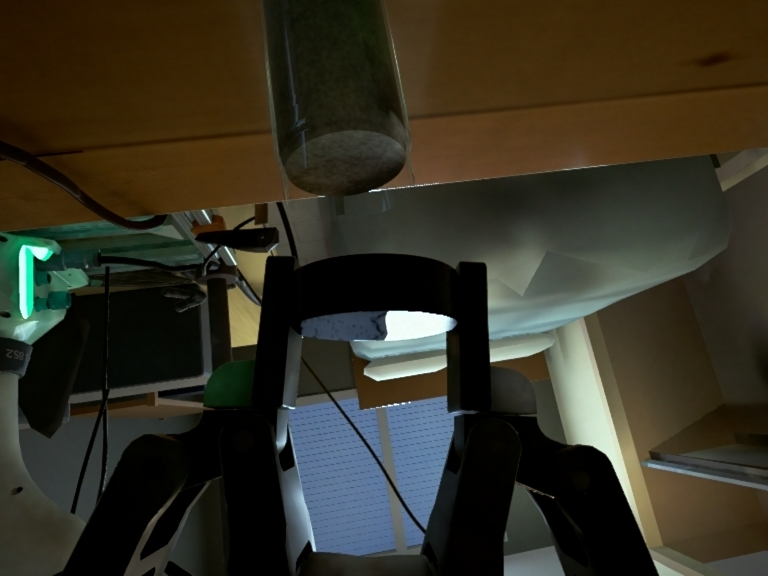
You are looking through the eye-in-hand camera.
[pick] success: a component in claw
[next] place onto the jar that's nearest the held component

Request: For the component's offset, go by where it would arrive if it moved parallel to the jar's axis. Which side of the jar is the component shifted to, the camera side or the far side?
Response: The camera side, 6.5 mm.
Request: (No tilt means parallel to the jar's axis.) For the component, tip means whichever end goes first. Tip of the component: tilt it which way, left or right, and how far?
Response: 7° to the left
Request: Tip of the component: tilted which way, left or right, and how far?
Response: 7° to the right
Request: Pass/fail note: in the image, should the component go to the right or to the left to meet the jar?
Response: To the left
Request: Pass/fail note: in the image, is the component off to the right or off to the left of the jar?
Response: Off to the right
